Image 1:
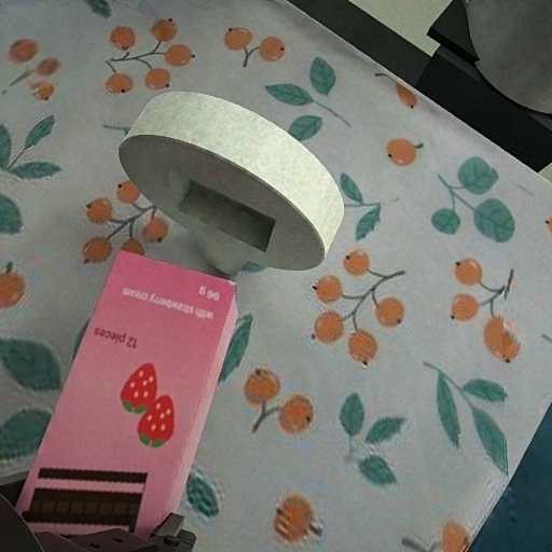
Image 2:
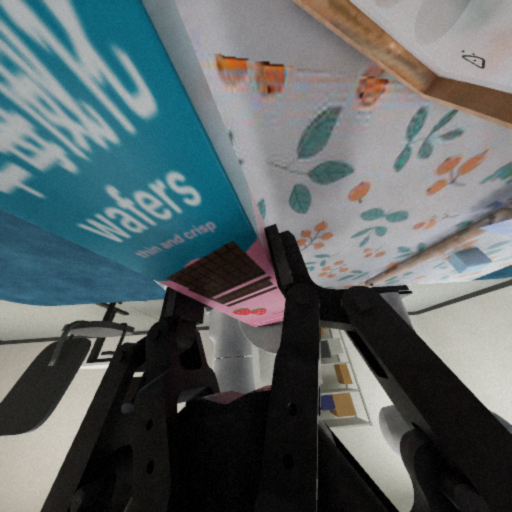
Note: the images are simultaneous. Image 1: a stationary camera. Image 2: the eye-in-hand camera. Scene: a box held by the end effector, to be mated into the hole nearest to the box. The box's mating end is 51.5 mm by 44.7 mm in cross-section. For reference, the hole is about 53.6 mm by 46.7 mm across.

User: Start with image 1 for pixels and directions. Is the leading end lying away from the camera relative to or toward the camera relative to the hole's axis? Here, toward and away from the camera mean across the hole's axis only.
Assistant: Toward

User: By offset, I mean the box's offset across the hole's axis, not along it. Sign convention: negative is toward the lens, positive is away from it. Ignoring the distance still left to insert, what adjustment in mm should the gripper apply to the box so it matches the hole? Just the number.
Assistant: 5.4

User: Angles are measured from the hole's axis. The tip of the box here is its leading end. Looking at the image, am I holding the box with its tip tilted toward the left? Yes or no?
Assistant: Yes

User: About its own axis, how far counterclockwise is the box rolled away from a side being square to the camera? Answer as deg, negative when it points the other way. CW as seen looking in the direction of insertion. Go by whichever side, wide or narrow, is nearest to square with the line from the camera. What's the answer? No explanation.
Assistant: 13

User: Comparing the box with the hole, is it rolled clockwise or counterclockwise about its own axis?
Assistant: Counterclockwise

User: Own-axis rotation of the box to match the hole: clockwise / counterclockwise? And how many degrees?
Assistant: Clockwise, 5°

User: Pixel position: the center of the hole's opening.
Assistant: (220, 214)

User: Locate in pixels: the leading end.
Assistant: (185, 278)

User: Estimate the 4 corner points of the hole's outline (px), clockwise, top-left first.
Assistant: (166, 166), (275, 219), (265, 253), (176, 209)

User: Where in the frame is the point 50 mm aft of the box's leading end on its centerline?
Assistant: (146, 388)

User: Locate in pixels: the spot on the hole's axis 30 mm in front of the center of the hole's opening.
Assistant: (191, 266)

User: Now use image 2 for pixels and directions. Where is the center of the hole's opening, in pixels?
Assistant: (276, 306)

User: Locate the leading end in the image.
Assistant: (273, 301)

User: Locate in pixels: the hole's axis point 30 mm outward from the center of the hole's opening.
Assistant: (274, 298)

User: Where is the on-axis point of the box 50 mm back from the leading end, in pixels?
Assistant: (259, 285)

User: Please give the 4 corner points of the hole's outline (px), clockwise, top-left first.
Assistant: (255, 292), (293, 287), (300, 322), (257, 327)

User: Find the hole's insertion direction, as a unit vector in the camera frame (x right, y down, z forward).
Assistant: [0.19, 0.54, 0.82]

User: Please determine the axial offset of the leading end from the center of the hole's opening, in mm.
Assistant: 37.6 mm

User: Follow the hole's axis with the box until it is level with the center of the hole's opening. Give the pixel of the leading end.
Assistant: (276, 310)

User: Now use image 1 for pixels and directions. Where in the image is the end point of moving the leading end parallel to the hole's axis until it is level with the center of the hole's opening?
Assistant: (223, 210)
